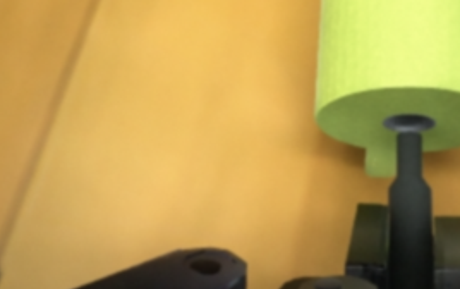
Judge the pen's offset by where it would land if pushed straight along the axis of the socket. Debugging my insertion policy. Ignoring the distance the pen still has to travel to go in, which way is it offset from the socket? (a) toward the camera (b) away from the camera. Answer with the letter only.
b

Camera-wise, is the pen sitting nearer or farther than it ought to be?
farther
